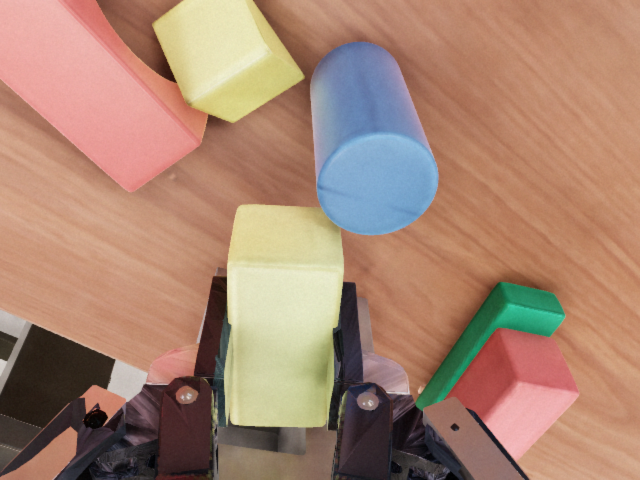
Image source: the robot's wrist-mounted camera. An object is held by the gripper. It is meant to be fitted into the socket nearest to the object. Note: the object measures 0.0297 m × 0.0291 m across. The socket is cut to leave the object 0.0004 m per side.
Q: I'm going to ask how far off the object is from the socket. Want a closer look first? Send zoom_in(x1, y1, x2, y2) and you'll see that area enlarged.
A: zoom_in(130, 150, 450, 470)
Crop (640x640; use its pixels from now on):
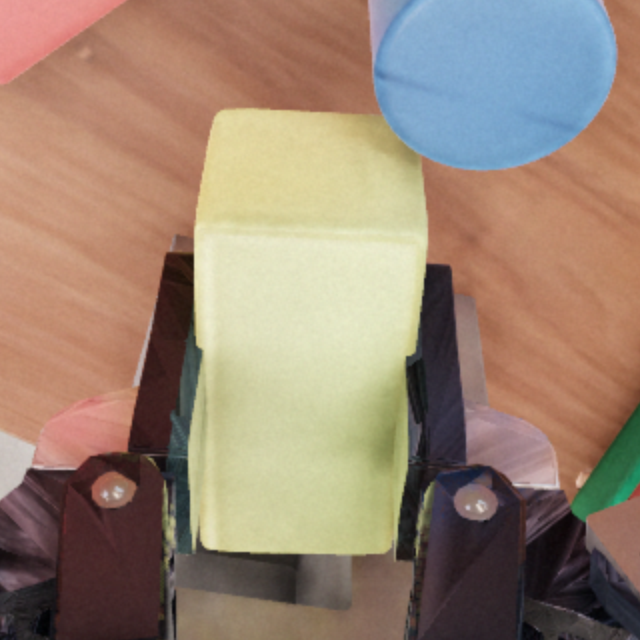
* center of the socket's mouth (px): (264, 515)
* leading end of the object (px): (299, 481)
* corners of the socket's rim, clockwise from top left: (184, 426), (350, 455), (351, 612), (163, 585)
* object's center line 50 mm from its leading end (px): (311, 230)
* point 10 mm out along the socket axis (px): (279, 479)
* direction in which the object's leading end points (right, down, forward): [-0.07, 0.83, 0.55]
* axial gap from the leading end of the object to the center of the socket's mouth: 9.7 mm
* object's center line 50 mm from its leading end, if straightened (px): (396, 263)
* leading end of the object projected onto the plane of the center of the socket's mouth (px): (284, 516)
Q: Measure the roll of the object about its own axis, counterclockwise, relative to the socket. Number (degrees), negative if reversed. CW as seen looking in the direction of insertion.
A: -1
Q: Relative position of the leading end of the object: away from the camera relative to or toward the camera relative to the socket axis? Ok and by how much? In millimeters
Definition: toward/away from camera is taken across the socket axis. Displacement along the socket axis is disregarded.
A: away, 1.3 mm
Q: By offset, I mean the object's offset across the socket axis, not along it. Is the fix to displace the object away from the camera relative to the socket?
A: No
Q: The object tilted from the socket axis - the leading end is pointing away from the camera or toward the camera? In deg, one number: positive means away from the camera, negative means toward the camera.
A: -1
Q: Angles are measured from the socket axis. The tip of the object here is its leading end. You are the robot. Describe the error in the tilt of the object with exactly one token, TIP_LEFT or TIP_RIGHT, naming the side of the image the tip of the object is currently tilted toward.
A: TIP_RIGHT
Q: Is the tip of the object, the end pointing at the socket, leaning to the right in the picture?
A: Yes
